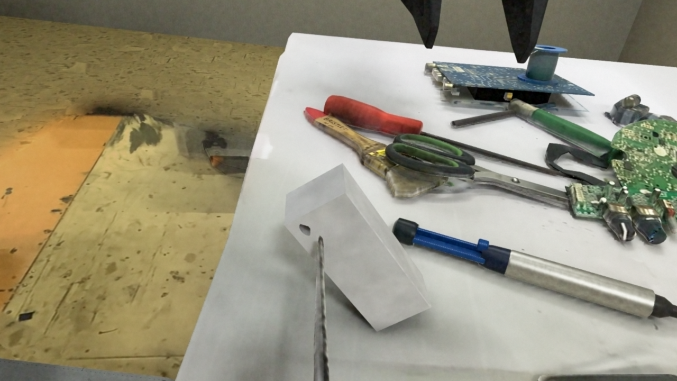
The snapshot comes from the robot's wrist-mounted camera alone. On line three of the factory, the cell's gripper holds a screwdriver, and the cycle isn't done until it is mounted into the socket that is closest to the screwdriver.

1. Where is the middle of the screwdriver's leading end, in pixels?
[320, 237]

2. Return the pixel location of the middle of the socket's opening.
[305, 229]

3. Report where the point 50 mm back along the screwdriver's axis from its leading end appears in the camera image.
[320, 320]

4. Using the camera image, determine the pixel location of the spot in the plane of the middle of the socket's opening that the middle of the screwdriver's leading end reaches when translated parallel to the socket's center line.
[320, 223]

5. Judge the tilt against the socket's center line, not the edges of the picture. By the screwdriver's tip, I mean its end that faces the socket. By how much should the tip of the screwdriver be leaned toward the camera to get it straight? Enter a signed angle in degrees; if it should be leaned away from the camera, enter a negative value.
2.6°

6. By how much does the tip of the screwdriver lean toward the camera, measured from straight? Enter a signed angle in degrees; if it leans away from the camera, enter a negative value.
-2.6°

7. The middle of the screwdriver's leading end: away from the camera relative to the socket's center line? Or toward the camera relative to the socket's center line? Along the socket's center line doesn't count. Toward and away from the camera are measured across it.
Toward

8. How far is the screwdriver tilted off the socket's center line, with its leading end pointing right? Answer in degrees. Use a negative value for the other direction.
1.2
